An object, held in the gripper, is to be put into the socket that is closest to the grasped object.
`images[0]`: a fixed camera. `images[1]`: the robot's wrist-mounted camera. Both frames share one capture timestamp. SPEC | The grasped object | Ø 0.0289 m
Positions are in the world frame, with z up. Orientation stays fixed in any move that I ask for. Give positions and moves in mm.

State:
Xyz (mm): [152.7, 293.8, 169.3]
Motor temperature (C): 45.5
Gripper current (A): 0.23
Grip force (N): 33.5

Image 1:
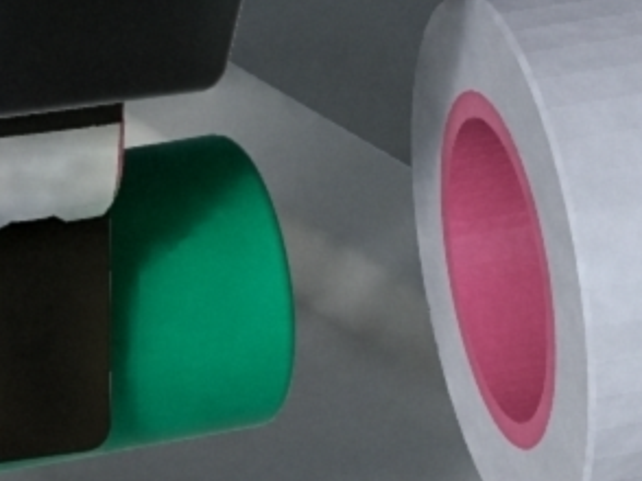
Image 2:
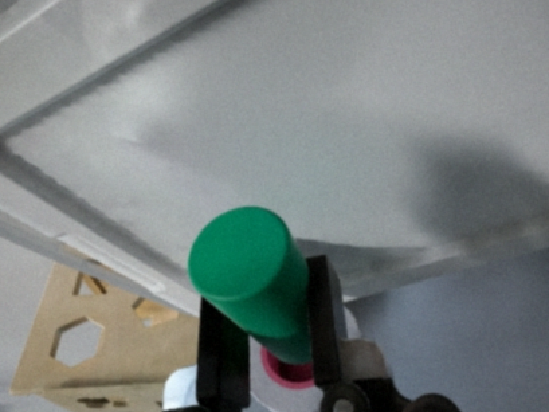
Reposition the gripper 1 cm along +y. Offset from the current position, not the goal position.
[0.0, 10.0, 0.0]
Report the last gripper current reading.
0.23 A
